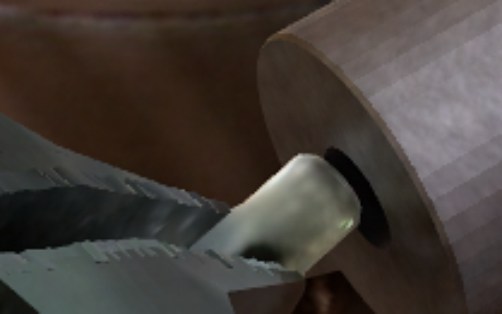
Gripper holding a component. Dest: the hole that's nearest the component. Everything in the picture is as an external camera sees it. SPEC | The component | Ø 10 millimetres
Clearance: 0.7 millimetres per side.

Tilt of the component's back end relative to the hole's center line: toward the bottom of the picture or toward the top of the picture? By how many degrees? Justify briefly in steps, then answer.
Leading end at (333, 184)
10 mm back along its center line: (260, 250)
If it were straight, that would be at (247, 233)
The difference has a component of 20.6 px toward the bottom of the picture
At about 10.39 px/mm, that's 20.6 / 10.39 = 2.0 mm
Its back end leans asin(2.0 / 10) = 12° that way, so its leading end points toward the top of the picture
Answer: Down, 12°

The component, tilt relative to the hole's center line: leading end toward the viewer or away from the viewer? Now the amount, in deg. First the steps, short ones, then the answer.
Leading end at (333, 184)
10 mm back along its center line: (260, 250)
If it were straight, that would be at (247, 233)
The difference has a component of 0.4 px toward the viewer
At about 2.95 px/mm, that's 0.4 / 2.95 = 0.1 mm
Its back end leans asin(0.1 / 10) = 1° that way, so its leading end points away from the viewer
Answer: Away, 1°

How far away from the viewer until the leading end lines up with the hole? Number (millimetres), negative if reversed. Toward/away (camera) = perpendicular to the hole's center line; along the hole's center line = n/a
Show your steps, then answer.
Leading end at (333, 184), hole at (357, 198)
Gap along the axis ≈ 2.0 mm
Pushed straight in, it lands at (350, 175)
Its miss has a component of 5.7 px toward the viewer
Scale that way ≈ 3.15 px/mm
Offset = 5.7 / 3.15 = 1.8 mm
Answer: 1.8

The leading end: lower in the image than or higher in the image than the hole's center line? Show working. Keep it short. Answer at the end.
Leading end at (333, 184), hole at (357, 198)
Gap along the axis ≈ 2.0 mm
Pushed straight in, it lands at (350, 175)
Its miss has a component of 23.9 px toward the top of the picture
Scale that way ≈ 10.28 px/mm
Offset = 23.9 / 10.28 = 2.3 mm
Answer: Higher
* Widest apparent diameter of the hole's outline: 117 px
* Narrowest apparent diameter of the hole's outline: 36 px
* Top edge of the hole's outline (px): (328, 147)
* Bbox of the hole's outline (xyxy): [324, 147, 390, 249]
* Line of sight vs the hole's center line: 72°
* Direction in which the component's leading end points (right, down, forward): [0.68, -0.65, 0.34]
